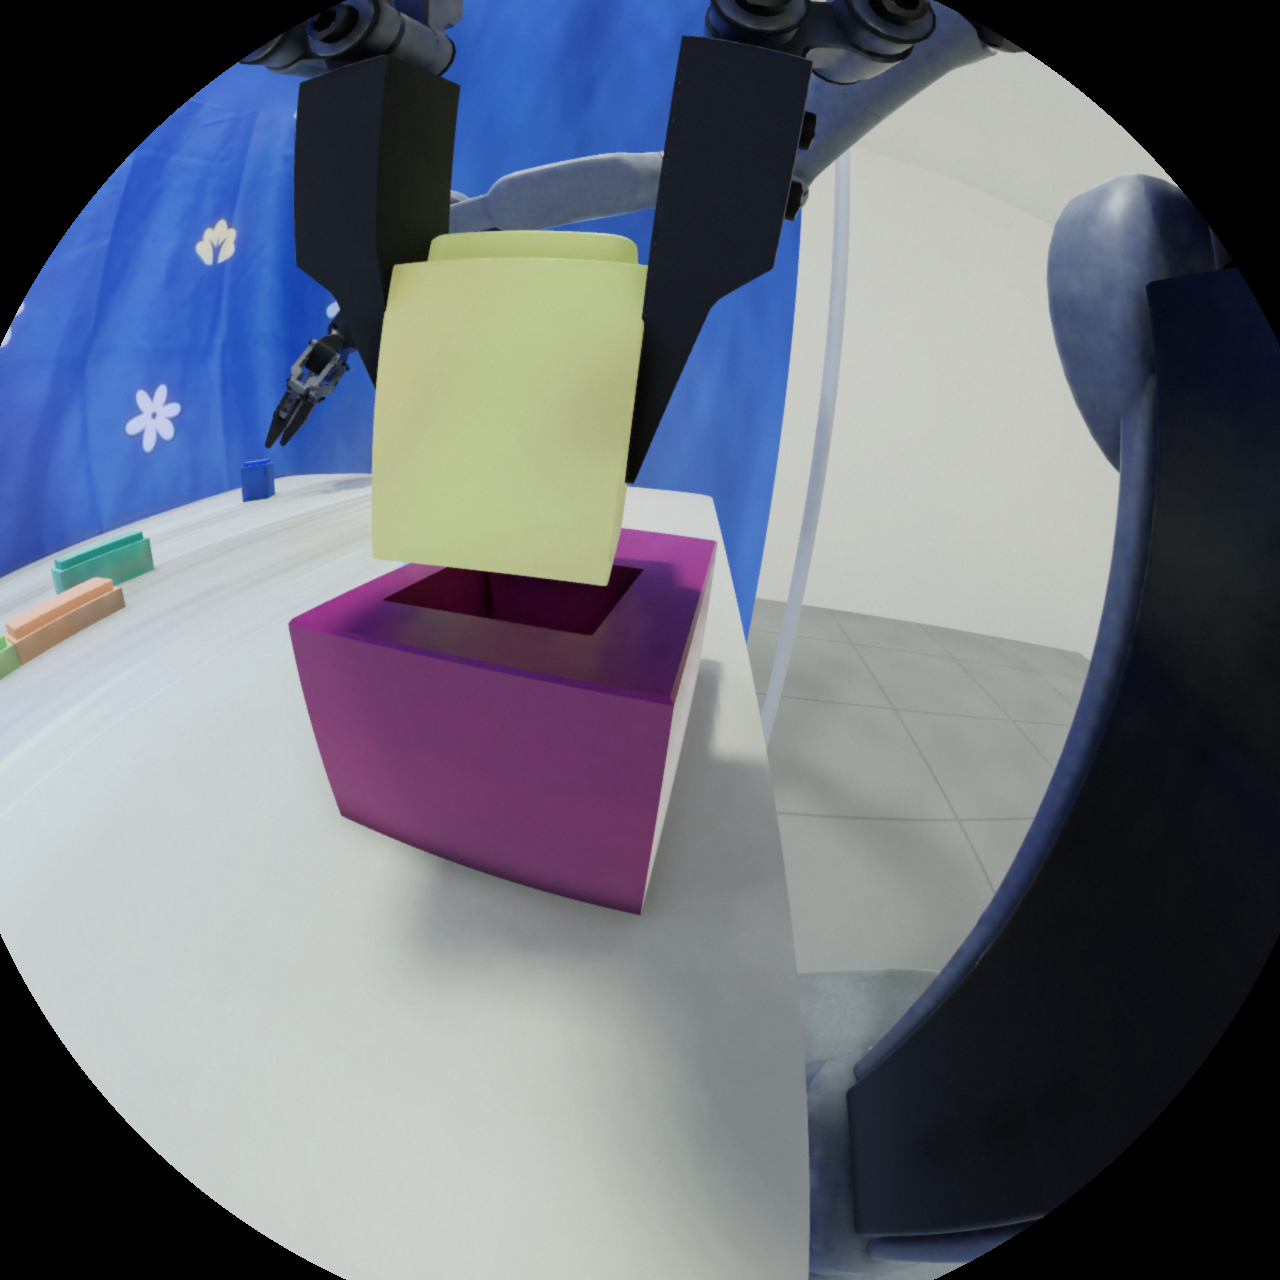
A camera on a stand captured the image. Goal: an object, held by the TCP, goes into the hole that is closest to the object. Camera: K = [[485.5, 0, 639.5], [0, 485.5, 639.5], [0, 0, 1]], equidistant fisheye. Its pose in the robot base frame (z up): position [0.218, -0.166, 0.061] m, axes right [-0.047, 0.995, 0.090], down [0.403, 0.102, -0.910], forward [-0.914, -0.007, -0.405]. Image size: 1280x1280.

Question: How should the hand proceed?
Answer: Swing the object's rear end 3° left, pivoting on its leading end. Turn it 11° clockwise, as seen from its rear end. Move the object 1.9 mm right and 1.6 mm away from the camera. Then push it straight in.
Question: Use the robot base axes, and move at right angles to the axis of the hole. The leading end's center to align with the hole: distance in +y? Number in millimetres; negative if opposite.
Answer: 1.4
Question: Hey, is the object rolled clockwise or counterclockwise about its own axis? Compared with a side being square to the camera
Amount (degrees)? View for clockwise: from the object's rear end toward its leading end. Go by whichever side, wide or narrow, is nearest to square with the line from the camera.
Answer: Clockwise, 14°
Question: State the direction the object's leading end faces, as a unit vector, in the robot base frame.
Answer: [-0.02, -0.05, -1.00]
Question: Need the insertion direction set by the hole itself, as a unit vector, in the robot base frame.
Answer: [0.00, 0.00, -1.00]
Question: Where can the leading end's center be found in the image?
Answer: (513, 541)
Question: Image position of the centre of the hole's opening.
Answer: (524, 581)
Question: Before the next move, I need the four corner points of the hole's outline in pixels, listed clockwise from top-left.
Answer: (381, 600), (485, 549), (643, 569), (592, 635)
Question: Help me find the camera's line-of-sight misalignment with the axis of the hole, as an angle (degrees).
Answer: 72°
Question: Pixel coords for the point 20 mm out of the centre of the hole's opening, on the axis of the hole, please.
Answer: (528, 456)
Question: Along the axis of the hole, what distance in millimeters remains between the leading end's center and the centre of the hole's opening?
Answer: 7.0 mm
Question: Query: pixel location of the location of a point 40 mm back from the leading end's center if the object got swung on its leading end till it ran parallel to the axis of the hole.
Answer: (530, 281)
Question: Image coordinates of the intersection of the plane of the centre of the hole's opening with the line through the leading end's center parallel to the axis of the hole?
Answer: (513, 584)
